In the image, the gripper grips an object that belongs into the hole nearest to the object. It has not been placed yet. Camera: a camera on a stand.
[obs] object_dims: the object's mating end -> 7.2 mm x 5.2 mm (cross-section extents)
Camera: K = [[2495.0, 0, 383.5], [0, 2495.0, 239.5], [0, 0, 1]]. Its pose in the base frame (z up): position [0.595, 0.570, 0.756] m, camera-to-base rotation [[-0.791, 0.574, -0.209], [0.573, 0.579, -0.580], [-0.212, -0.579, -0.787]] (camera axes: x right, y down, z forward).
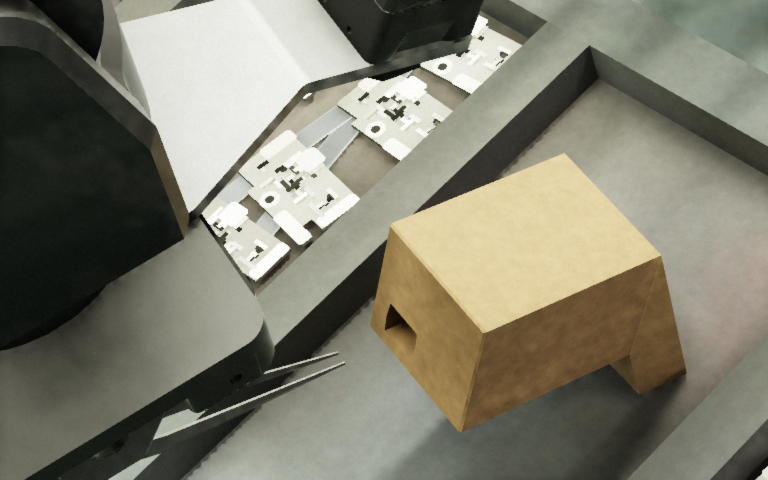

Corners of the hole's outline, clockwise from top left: (389, 302), (417, 335), (411, 362), (383, 329)
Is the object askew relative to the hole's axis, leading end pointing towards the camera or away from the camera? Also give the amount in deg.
1° away
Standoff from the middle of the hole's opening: 17.0 mm
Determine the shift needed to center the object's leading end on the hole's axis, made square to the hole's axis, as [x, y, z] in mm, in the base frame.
[0.0, 0.0, 0.0]
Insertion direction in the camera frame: [0.82, -0.33, 0.47]
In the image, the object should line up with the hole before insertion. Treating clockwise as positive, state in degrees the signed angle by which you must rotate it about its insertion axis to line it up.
-9°
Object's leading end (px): (341, 358)
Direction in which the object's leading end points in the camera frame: [0.82, -0.29, 0.49]
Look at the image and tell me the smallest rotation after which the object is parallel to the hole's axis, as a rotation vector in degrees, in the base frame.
[0, 2, 1]
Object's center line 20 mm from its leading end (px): (268, 385)
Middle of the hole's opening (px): (400, 332)
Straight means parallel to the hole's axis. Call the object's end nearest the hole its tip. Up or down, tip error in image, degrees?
Down 2°
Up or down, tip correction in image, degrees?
Up 2°
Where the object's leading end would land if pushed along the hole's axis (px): (400, 332)
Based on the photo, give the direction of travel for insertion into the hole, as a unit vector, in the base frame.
[-0.94, 0.00, -0.35]
